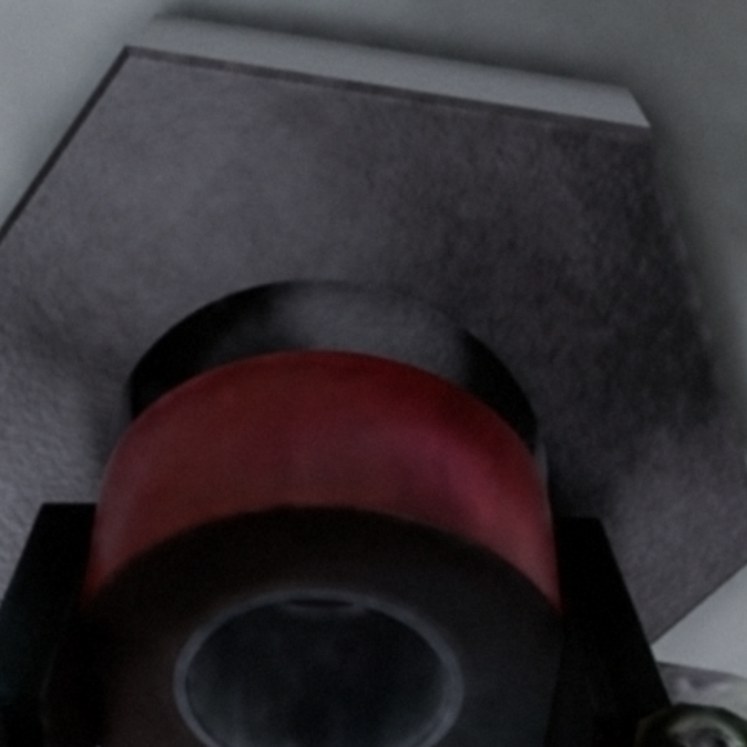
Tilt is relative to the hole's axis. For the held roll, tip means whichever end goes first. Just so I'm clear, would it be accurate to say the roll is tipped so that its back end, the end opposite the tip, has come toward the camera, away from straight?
No

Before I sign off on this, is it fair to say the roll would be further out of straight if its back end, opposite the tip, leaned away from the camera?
Yes

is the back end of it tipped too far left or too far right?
right

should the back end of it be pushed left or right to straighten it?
left

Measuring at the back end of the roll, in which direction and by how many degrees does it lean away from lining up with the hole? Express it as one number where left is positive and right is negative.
-3.5°
